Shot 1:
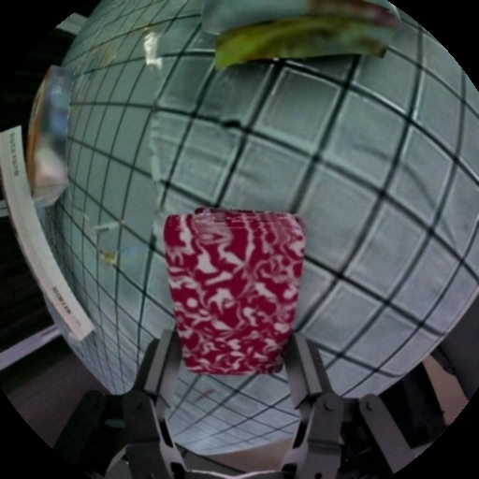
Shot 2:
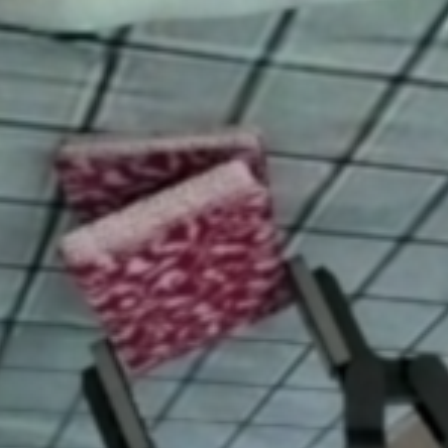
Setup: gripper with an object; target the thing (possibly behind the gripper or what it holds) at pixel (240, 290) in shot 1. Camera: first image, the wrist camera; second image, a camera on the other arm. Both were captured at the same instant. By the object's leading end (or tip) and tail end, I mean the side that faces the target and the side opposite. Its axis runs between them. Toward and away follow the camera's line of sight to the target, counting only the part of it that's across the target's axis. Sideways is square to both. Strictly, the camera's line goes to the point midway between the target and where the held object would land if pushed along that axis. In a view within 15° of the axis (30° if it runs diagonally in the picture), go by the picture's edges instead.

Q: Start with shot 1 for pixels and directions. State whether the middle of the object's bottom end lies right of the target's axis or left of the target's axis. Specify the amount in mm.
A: 0 mm
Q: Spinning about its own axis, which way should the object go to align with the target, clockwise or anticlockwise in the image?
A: It should go clockwise.
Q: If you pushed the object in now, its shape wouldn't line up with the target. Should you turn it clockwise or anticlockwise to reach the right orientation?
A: Turn it clockwise.
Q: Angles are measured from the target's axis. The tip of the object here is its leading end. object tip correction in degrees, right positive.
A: 18
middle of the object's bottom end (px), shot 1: (231, 303)
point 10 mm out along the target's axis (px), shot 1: (234, 298)
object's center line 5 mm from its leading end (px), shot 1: (231, 308)
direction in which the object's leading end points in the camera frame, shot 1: [-0.03, -0.24, 0.97]
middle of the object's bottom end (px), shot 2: (177, 262)
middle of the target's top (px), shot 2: (175, 219)
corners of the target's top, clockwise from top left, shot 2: (48, 159), (255, 143), (283, 271), (108, 284)
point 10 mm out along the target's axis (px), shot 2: (175, 249)
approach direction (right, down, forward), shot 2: [-0.05, -0.88, 0.46]
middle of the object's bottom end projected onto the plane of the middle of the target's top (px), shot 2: (177, 220)
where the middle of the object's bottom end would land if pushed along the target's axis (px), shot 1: (241, 290)
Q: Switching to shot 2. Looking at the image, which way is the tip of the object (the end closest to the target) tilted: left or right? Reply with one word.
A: left
